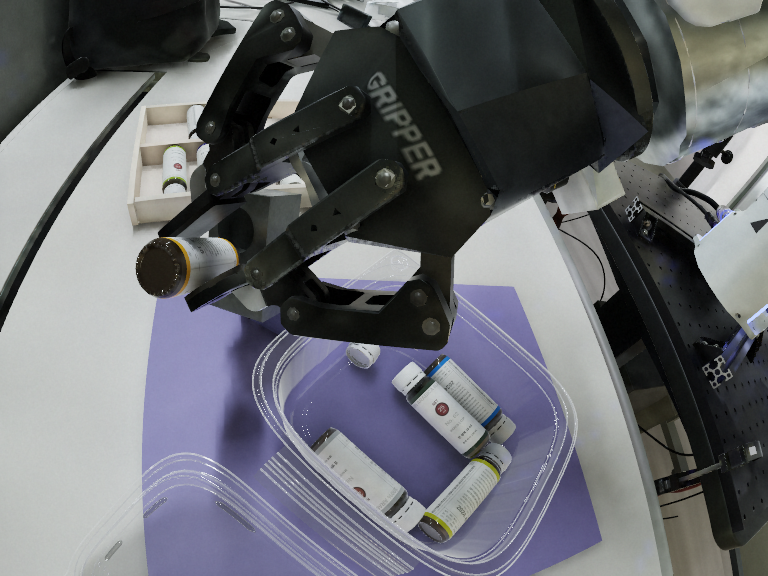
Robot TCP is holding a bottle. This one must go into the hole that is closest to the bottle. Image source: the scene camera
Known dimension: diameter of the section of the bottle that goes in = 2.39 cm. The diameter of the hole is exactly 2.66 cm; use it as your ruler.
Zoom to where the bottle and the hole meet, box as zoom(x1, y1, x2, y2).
zoom(90, 130, 320, 360)
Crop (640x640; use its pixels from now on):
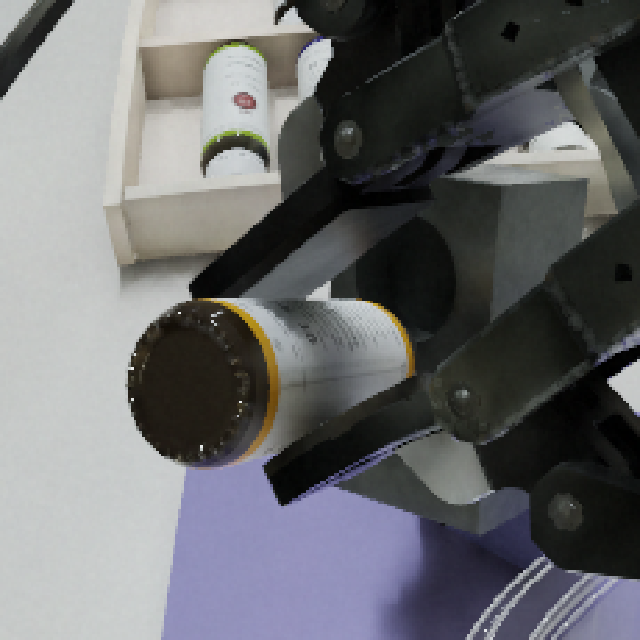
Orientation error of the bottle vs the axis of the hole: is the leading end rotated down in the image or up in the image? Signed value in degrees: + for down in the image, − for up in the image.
5
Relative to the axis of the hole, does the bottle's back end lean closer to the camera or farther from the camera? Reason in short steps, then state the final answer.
Leading end at [377, 361]
50 mm back along its center line: [252, 377]
If it were straight, that would be at [186, 421]
The difference has a component of 61.5 px closer to the camera
At about 3.9 px/mm, that's 61.5 / 3.9 = 15.8 mm
Its back end leans asin(15.8 / 50) = 18° that way, so its leading end points farther from the camera
So: closer
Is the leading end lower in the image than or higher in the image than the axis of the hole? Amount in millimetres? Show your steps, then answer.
Leading end at [377, 361], hole at [403, 278]
Gap along the axis ≈ 11.2 mm
Pushed straight in, it lands at [412, 351]
Its miss has a component of 73.3 px down in the image
Scale that way ≈ 4.91 px/mm
Offset = 73.3 / 4.91 = 14.9 mm
So: 14.9 mm lower
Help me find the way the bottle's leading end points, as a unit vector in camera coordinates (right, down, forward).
[0.01, -0.11, 0.99]
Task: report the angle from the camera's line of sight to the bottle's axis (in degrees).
24
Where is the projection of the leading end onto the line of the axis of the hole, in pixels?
[368, 285]
